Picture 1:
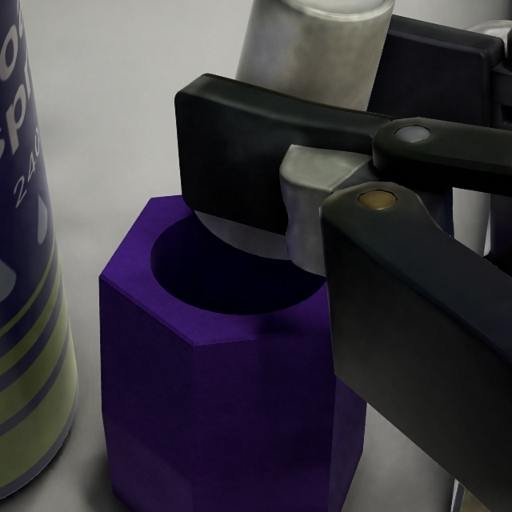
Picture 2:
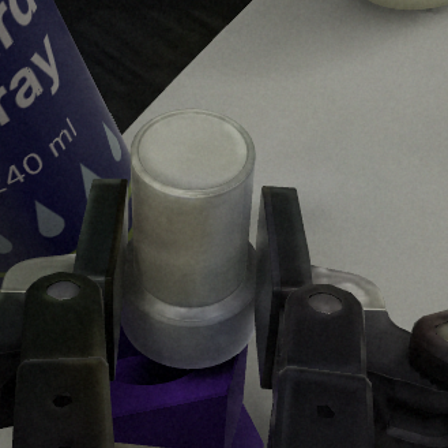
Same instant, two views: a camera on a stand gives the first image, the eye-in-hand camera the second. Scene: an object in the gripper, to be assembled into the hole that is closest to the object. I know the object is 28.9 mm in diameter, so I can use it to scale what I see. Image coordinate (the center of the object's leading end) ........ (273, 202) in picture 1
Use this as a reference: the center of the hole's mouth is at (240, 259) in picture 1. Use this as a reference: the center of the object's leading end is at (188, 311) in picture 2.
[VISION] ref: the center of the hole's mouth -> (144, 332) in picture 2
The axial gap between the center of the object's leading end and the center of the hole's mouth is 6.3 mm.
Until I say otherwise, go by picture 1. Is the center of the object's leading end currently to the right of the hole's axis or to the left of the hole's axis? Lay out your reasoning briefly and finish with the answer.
Leading end at (273, 202), hole at (240, 259)
Gap along the axis ≈ 6.3 mm
Pushed straight in, it lands at (272, 233)
Its miss has a component of 30.2 px to the right
Scale that way ≈ 5.94 px/mm
Offset = 30.2 / 5.94 = 5.1 mm
Answer: Right

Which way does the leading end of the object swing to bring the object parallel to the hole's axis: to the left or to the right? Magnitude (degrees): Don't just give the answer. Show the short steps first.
Leading end at (273, 202)
30 mm back along its center line: (308, 62)
If it were straight, that would be at (279, 48)
The difference has a component of 29.1 px to the right
At about 6.29 px/mm, that's 29.1 / 6.29 = 4.6 mm
Its rear end leans asin(4.6 / 30) = 9° that way, so its leading end points to the left
Answer: Right, 9°

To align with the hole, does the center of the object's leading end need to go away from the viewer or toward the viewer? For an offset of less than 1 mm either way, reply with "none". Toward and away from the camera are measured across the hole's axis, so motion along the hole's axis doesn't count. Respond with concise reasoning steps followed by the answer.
Picture 1: leading end at (273, 202), hole at (240, 259)
Picture 2: leading end at (188, 311), hole at (144, 332)
Let g be the gap along the axis, d the offset away from picture 1's camera, and s the offset to the right in picture 1
s ≈ 5.1 mm
In picture 1 it looks 9.6 mm out along the axis: 0.81 g + 0.59 d - 0.01 s = 9.6
In picture 2 it looks 9.3 mm across the axis (right is positive): 0.86 d + 0.51 s = 9.3
Solving: g = 6.2 mm, d = 7.8 mm
Answer: Toward
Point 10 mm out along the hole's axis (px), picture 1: (242, 210)
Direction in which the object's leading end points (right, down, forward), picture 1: [-0.19, 0.72, 0.67]
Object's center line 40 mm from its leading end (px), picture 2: (192, 177)
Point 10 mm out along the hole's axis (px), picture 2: (144, 297)
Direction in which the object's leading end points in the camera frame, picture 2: [0.01, 0.63, 0.77]
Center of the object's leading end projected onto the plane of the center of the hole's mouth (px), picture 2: (188, 332)
